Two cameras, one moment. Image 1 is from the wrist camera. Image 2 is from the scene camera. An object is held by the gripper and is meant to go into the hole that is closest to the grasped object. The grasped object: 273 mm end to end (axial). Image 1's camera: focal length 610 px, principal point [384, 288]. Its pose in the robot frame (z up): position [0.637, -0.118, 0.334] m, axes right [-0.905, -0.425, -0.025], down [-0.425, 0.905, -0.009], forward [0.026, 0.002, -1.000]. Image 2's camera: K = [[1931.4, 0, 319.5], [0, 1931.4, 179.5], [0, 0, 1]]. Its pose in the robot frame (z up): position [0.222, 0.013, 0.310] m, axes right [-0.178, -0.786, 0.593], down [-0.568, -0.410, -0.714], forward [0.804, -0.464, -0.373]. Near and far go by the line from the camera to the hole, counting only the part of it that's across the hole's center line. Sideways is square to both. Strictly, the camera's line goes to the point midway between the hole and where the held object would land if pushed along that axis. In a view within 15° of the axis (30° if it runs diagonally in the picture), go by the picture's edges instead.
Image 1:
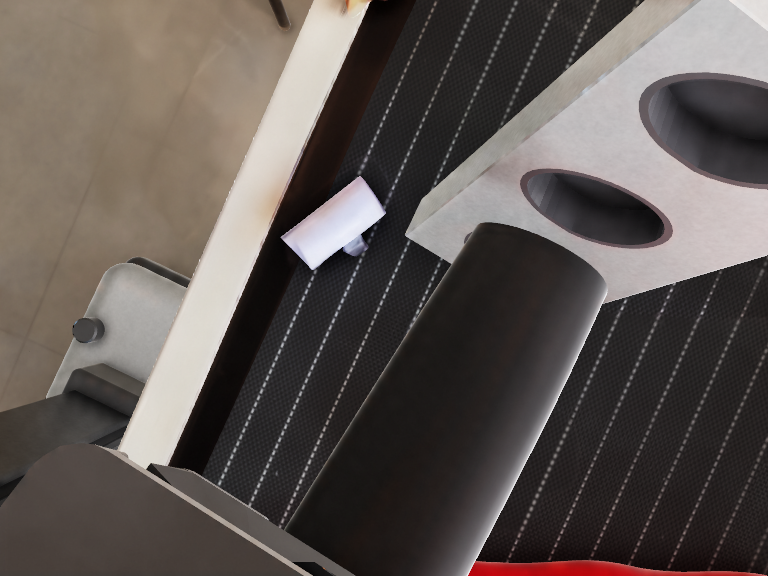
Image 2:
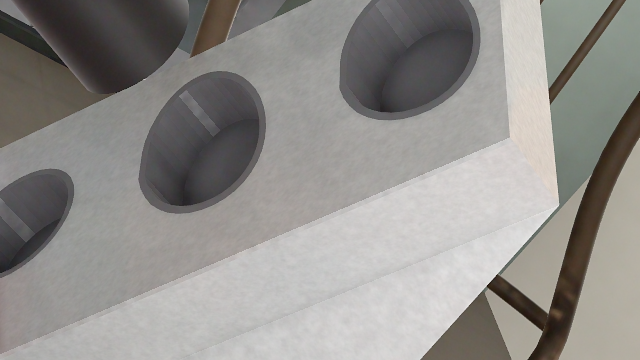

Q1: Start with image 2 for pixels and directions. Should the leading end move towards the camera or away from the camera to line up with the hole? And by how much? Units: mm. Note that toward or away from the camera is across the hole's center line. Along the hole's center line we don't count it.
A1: 10 mm towards
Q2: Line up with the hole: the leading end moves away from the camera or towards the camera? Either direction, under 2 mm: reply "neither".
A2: Towards
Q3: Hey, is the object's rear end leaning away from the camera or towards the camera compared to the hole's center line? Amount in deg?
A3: 7° away
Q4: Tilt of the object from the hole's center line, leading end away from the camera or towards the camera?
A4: Towards
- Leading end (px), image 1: [540, 259]
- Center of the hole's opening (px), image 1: [592, 209]
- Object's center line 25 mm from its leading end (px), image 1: [504, 325]
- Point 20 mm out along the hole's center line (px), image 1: [574, 260]
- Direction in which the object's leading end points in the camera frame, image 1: [0.52, -0.79, 0.33]
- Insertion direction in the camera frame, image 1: [0.41, -0.84, 0.36]
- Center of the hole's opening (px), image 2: [202, 139]
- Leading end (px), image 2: [138, 39]
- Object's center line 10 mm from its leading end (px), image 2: [111, 7]
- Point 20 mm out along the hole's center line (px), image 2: [153, 81]
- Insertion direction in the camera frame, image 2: [0.52, 0.64, 0.57]
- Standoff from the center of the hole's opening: 26 mm
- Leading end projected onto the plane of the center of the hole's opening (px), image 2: [200, 112]
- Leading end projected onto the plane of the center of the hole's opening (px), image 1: [565, 195]
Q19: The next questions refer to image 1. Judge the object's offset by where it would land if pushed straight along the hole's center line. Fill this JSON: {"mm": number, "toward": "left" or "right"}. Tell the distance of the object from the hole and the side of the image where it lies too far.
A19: {"mm": 10, "toward": "left"}
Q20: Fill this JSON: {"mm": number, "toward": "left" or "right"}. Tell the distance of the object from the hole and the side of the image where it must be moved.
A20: {"mm": 10, "toward": "right"}
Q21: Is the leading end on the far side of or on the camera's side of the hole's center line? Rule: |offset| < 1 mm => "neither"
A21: Camera's side
